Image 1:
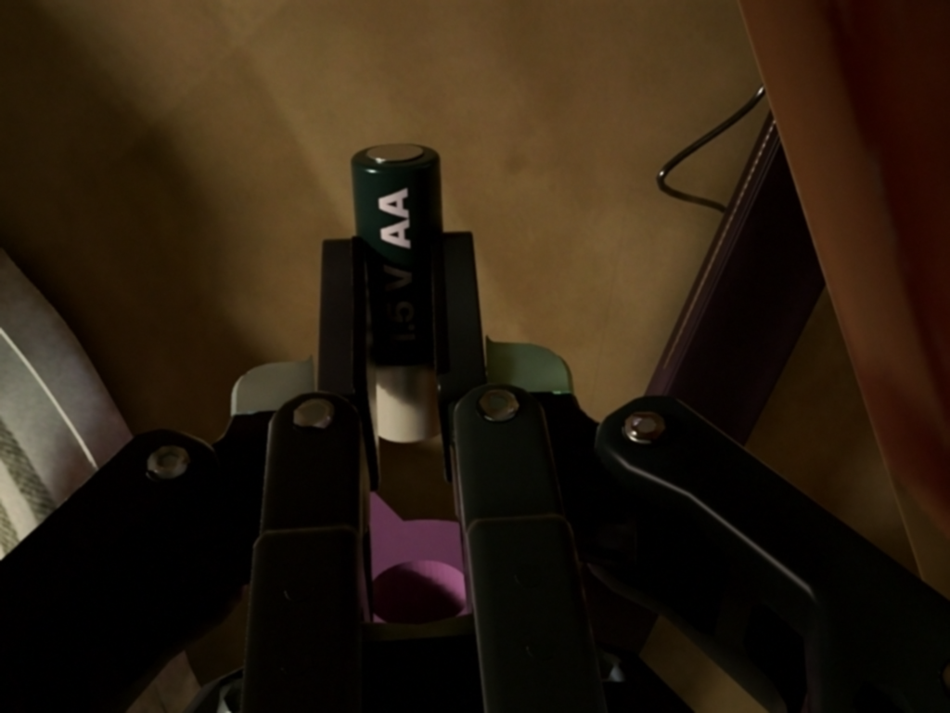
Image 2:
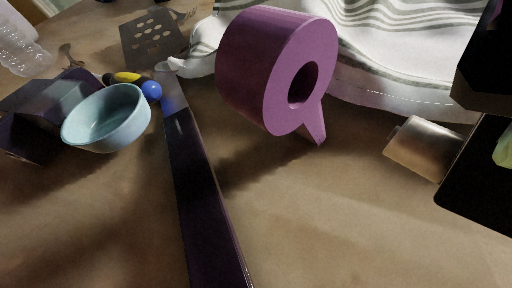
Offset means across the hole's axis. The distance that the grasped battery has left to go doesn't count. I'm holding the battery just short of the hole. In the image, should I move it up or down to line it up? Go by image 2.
up
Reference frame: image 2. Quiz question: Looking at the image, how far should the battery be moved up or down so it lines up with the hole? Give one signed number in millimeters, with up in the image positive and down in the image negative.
+1.7 mm
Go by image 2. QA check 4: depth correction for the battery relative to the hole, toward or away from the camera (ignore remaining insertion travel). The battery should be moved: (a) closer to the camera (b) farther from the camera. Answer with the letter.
a
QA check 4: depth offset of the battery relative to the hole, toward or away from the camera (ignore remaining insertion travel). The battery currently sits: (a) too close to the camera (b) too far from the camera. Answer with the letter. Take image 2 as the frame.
b
